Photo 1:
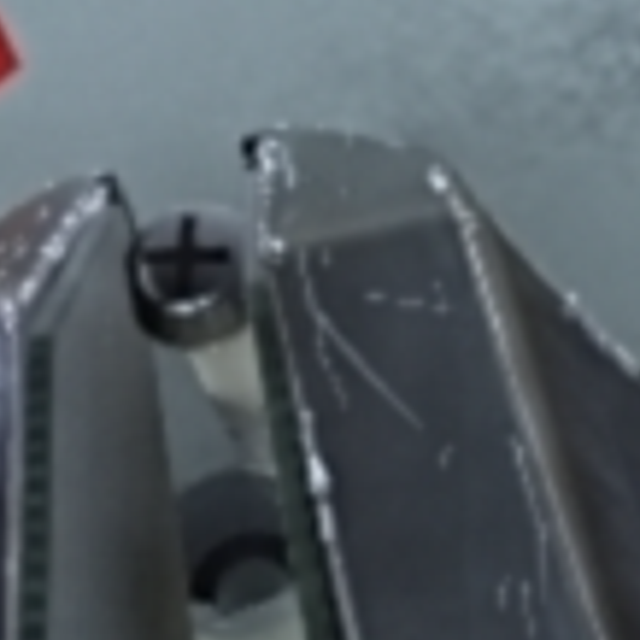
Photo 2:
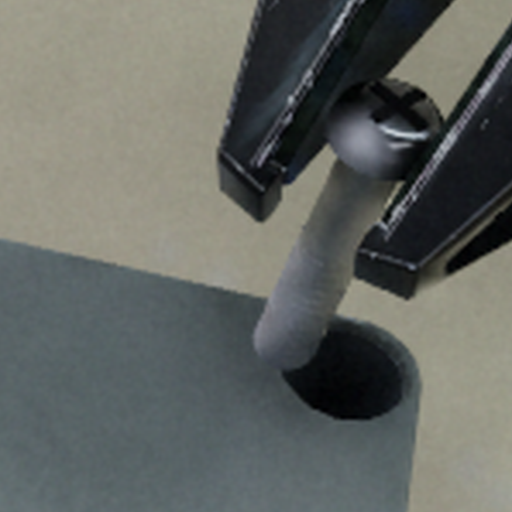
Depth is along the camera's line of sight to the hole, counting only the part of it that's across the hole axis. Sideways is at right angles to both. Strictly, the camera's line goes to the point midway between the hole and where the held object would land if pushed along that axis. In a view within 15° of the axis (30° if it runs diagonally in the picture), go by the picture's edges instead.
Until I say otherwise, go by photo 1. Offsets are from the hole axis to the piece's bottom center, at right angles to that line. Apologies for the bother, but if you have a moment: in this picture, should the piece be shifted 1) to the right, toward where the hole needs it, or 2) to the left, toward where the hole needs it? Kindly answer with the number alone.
2
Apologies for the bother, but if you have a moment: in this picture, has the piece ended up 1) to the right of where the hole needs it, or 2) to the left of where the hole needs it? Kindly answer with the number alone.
1
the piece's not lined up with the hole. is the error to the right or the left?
to the right
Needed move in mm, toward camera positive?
3.1 mm
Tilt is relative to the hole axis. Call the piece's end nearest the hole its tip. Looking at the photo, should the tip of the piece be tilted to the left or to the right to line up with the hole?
To the left.
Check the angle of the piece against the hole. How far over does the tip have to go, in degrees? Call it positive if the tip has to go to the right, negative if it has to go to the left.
-3°
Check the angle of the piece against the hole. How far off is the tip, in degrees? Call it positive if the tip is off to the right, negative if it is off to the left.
+3°
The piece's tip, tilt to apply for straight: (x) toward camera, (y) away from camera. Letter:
x
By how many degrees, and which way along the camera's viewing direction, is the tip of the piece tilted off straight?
2° away from the camera
